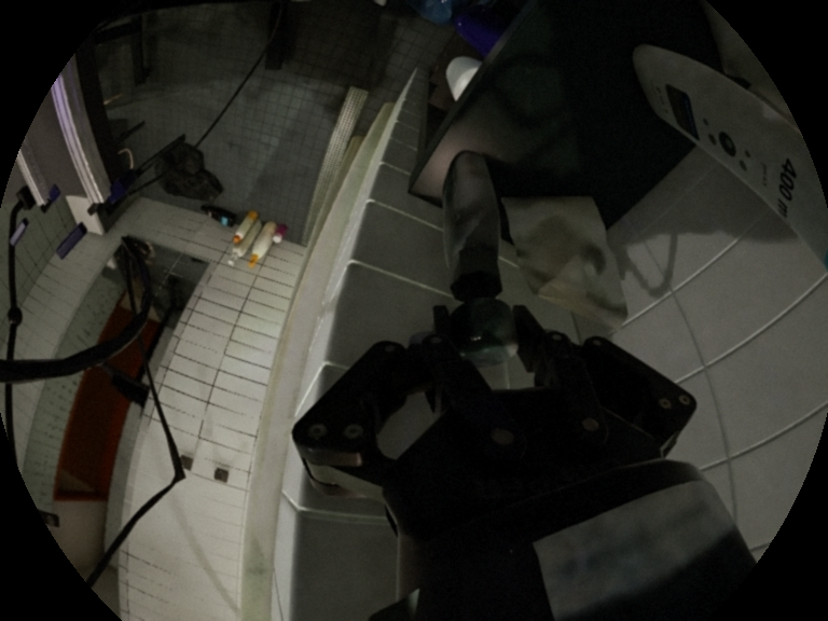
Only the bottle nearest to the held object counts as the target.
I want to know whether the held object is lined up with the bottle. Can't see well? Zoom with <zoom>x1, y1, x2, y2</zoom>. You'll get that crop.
<zoom>400, 240, 540, 380</zoom>
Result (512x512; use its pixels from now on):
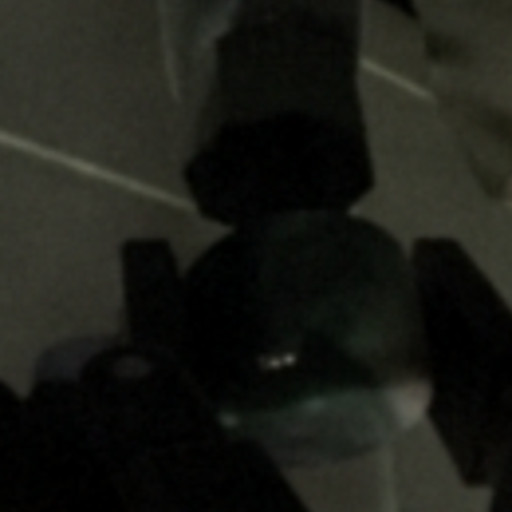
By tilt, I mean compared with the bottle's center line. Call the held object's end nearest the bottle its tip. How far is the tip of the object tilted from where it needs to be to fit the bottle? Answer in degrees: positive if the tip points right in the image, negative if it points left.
-3°
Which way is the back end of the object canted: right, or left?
It's canted right.
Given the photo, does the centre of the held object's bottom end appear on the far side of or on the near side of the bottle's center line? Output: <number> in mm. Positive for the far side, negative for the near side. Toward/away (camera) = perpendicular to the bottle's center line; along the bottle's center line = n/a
+4.1
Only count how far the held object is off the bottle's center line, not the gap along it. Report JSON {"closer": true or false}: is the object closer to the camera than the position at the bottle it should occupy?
{"closer": false}
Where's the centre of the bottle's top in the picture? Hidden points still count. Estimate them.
[281, 178]
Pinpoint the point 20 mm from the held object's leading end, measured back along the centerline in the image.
[311, 396]
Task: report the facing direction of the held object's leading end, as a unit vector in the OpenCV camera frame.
[0.00, -0.80, 0.60]
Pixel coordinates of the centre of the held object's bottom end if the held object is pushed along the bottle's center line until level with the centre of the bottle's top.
[284, 194]
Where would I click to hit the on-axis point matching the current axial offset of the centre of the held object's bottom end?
[290, 264]
